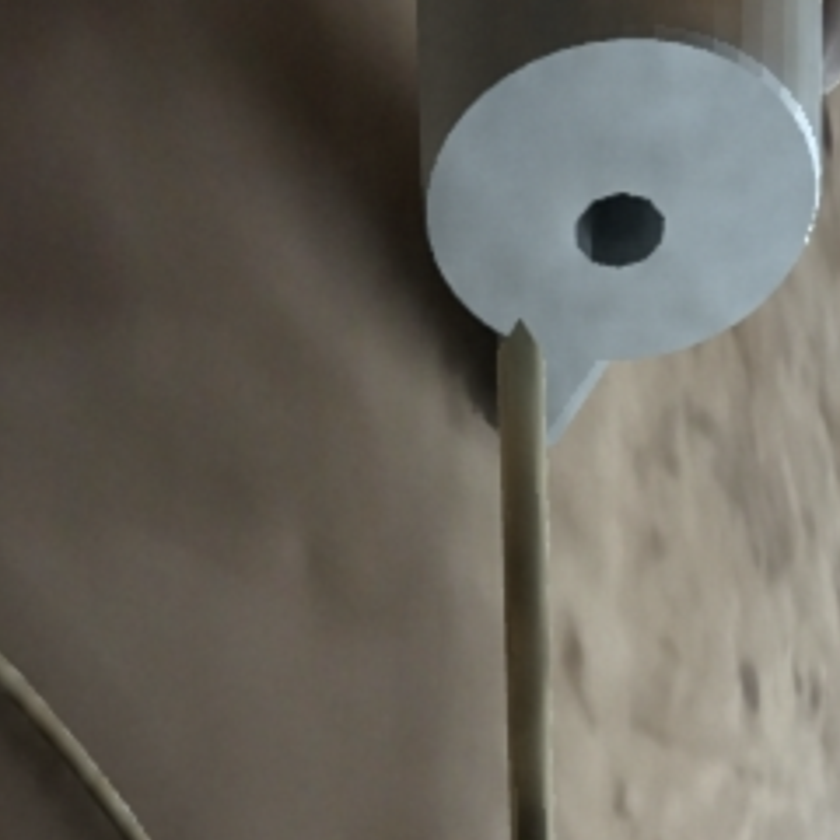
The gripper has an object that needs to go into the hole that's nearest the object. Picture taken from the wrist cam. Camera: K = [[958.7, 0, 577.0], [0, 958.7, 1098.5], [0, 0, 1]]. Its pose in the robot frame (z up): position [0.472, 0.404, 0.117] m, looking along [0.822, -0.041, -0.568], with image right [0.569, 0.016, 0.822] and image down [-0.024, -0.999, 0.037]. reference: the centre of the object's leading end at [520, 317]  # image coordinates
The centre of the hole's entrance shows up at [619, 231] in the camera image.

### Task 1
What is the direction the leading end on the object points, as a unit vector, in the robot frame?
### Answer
[-0.08, 1.00, 0.01]

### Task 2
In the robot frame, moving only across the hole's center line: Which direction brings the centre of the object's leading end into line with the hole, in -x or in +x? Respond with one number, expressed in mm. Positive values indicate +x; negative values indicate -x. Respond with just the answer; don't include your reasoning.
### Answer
3.3

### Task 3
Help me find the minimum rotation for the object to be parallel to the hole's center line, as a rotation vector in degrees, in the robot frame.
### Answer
[-1, 0, -1]

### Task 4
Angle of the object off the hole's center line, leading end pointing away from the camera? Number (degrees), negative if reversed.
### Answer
-1

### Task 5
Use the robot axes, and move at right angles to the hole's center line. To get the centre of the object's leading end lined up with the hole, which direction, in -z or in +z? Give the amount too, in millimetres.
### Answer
+z, 7.7 mm

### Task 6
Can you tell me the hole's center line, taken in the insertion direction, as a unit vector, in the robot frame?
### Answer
[-0.06, 1.00, 0.00]

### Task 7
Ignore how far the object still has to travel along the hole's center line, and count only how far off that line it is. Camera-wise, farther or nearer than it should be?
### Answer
Farther

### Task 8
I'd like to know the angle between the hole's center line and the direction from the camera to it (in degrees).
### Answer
53°

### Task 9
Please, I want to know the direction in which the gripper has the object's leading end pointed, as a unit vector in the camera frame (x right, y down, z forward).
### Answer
[-0.02, -0.99, -0.11]

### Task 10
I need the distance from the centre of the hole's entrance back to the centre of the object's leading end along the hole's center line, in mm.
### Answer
5.1 mm

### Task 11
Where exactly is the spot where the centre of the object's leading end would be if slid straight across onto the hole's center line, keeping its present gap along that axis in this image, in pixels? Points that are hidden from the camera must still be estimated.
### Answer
[620, 300]

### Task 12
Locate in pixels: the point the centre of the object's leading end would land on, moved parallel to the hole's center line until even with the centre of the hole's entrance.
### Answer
[518, 250]

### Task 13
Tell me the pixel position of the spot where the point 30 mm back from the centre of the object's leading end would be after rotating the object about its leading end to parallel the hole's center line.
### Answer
[528, 692]
